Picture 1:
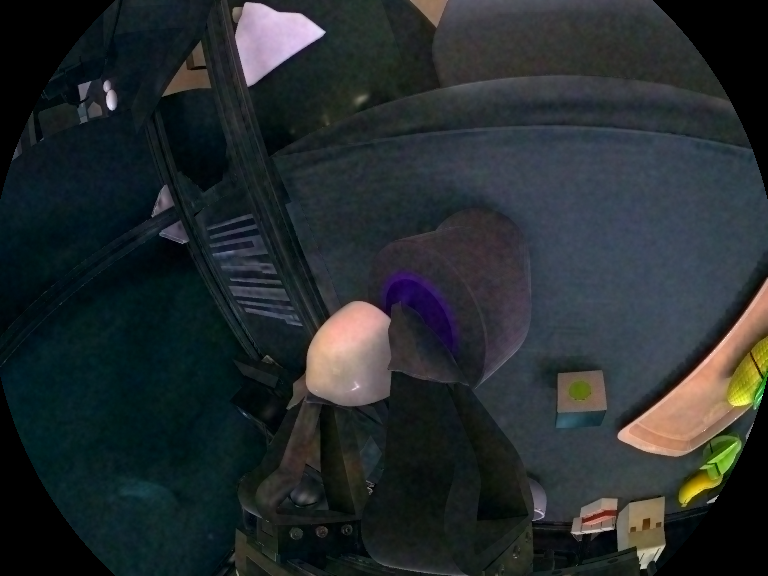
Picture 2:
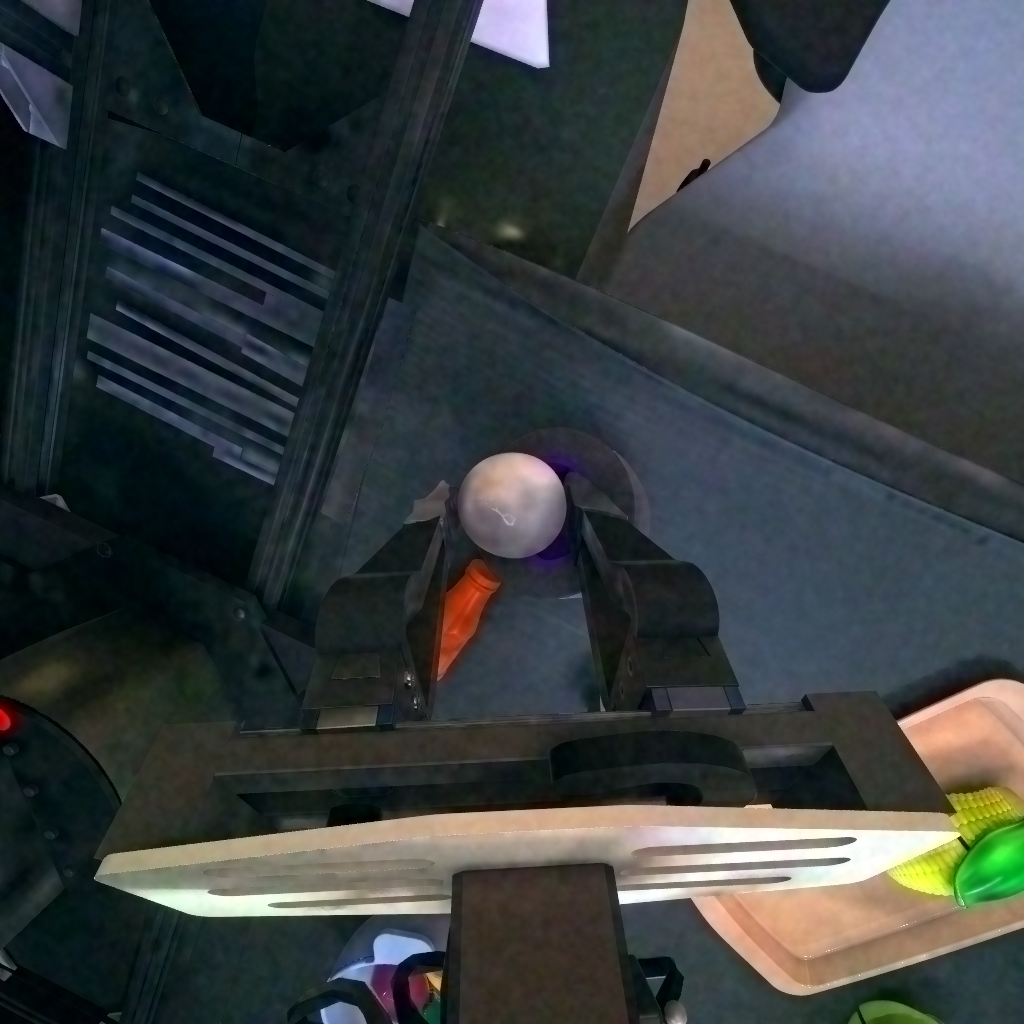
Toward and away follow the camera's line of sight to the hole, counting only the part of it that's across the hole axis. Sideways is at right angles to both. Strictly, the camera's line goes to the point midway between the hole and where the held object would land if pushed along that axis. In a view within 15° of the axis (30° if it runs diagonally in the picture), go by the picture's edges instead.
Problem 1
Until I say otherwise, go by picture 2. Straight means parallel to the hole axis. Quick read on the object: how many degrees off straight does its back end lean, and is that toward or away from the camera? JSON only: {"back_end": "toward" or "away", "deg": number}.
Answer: {"back_end": "toward", "deg": 9}
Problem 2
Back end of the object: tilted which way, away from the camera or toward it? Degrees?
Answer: Toward the camera, 9°
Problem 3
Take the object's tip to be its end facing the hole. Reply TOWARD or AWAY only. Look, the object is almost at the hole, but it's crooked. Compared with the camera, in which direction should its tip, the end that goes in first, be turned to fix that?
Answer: TOWARD
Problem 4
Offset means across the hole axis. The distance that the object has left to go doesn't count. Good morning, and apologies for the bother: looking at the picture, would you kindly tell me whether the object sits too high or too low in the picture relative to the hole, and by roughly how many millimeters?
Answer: Too low, by 2.2 mm
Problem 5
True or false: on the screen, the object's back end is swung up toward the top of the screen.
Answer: False
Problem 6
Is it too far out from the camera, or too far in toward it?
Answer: Too far out from the camera, 4.1 mm.
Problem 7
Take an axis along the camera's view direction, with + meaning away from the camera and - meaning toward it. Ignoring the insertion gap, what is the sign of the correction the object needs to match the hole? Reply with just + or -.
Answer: -
